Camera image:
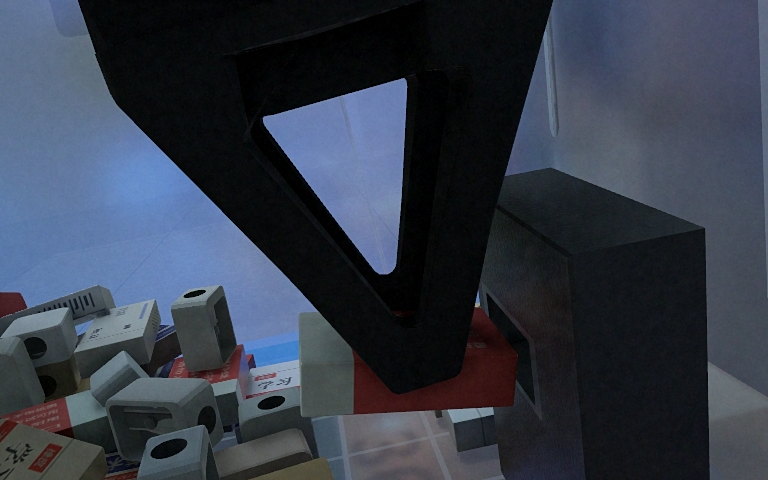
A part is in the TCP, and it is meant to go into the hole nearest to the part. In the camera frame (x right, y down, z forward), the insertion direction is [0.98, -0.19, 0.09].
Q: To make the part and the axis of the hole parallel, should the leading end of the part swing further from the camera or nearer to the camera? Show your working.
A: If it were straight, the part would be seen about 77° from end-on
It's seen about 72° from end-on
Its back end leans 77 - 72 = 5° nearer to the camera, so its leading end points further from the camera
Final answer: Nearer

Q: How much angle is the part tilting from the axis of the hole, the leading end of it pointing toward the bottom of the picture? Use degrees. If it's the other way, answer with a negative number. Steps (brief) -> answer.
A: Leading end at (496, 352)
30 mm back along its center line: (364, 358)
If it were straight, that would be at (366, 380)
The difference has a component of 22.2 px toward the top of the picture
At about 4.64 px/mm, that's 22.2 / 4.64 = 4.8 mm
Its back end leans asin(4.8 / 30) = 9° that way, so its leading end points toward the bottom of the picture
Final answer: +9

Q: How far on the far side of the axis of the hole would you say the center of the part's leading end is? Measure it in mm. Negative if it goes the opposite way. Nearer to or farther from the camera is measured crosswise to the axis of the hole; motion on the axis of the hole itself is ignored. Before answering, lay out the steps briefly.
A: Leading end at (496, 352), hole at (508, 344)
Gap along the axis ≈ 3.6 mm
Pushed straight in, it lands at (512, 349)
Its miss has a component of 2.2 px nearer to the camera
Scale that way ≈ 1.08 px/mm
Offset = 2.2 / 1.08 = 2.0 mm
Final answer: -2.0

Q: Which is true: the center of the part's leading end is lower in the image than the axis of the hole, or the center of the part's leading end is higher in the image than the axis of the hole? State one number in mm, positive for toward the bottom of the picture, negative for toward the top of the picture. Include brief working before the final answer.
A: Leading end at (496, 352), hole at (508, 344)
Gap along the axis ≈ 3.6 mm
Pushed straight in, it lands at (512, 349)
Its miss has a component of 5.8 px toward the bottom of the picture
Scale that way ≈ 4.5 px/mm
Offset = 5.8 / 4.5 = 1.3 mm
Final answer: +1.3
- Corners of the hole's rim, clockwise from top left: (485, 291), (528, 341), (535, 406), (492, 346)
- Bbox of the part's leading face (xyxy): [478, 306, 519, 407]
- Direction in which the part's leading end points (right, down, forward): [0.99, -0.01, 0.14]
